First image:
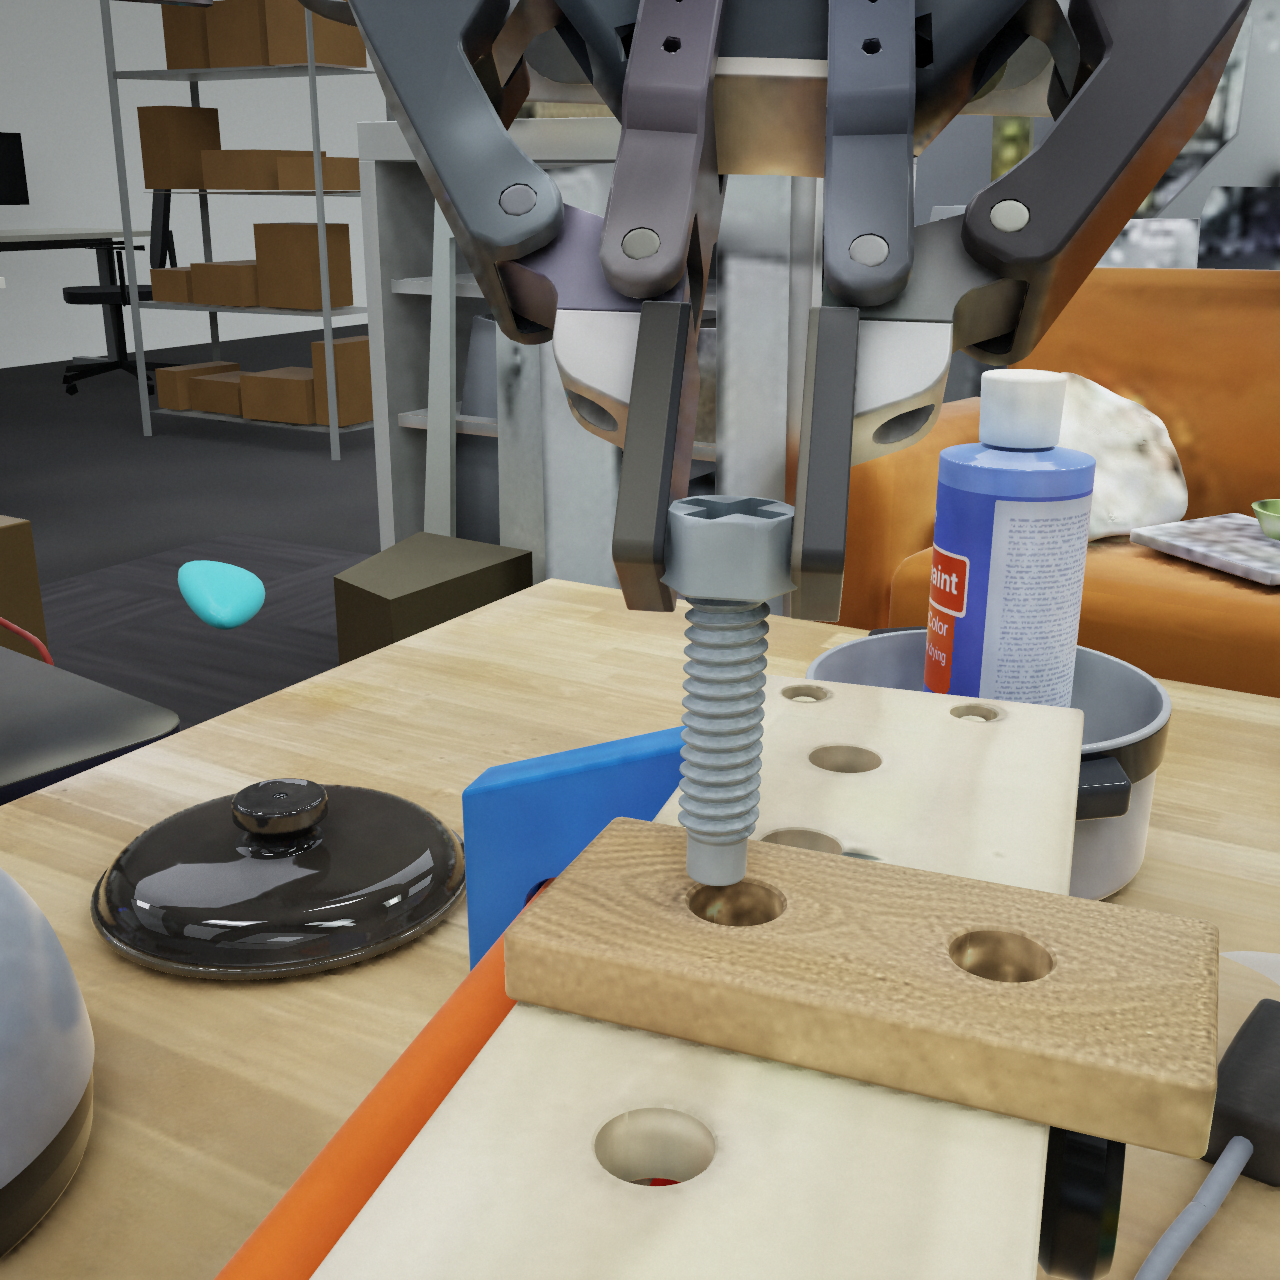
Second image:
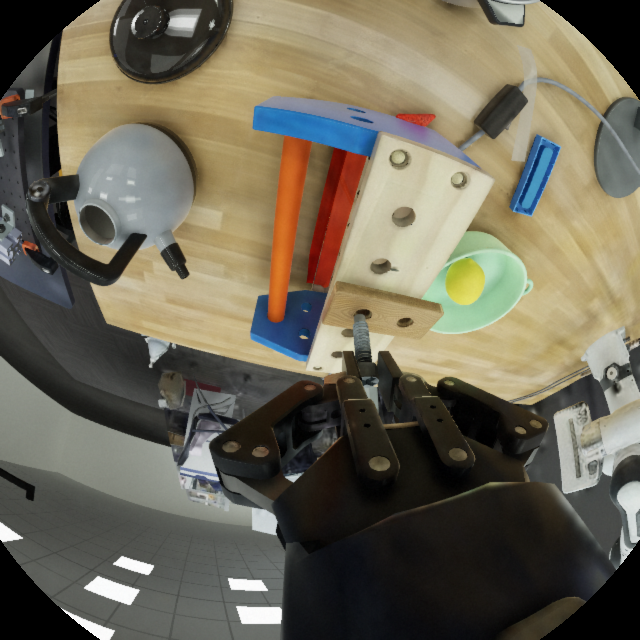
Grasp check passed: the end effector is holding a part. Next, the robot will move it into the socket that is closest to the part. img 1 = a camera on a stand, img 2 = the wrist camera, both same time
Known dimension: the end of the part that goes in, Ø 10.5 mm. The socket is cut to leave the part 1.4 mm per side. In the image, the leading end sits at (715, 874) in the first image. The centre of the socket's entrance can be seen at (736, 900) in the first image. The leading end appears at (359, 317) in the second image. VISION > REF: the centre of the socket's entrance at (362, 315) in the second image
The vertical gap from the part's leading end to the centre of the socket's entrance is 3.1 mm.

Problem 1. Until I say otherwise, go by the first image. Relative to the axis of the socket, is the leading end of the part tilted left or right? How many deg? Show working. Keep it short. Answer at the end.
Leading end at (715, 874)
50 mm back along its center line: (731, 524)
If it were straight, that would be at (723, 526)
The difference has a component of 7.4 px right
At about 7.74 px/mm, that's 7.4 / 7.74 = 1.0 mm
Its rear end leans asin(1.0 / 50) = 1° that way, so its leading end points left
So: 1° left
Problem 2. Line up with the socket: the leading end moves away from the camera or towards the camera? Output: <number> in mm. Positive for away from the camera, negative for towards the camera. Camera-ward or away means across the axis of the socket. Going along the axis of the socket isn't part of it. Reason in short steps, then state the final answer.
The first image: leading end at (715, 874), socket at (736, 900)
The second image: leading end at (359, 317), socket at (362, 315)
Let g be the gap along the axis, d the offset away from the first image's camera, and s the offset to the right in the first image
s ≈ -2.9 mm
In the first image it looks 3.6 mm out along the axis: 0.88 g + 0.48 d = 3.6
In the second image it looks 1.2 mm out along the axis: 0.79 g - 0.6 d + 0.07 s = 1.2
Solving: g = 3.1 mm, d = 1.8 mm
So: -1.8
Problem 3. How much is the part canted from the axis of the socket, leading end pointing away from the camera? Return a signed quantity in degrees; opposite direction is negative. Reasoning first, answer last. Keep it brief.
If it were straight, the part would be seen about 62° from end-on
It's seen about 64° from end-on
Its rear end leans 64 - 62 = 2° away from the camera, so its leading end points towards the camera
So: -2
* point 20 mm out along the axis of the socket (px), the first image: (739, 768)
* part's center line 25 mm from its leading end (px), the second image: (362, 345)
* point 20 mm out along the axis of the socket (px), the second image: (364, 337)
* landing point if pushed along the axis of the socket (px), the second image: (359, 313)
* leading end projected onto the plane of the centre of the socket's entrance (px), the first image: (715, 894)
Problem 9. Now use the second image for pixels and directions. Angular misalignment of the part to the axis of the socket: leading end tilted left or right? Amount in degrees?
1° left
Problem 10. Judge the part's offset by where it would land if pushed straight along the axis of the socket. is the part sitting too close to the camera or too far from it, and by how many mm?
too close to the camera, 2.1 mm
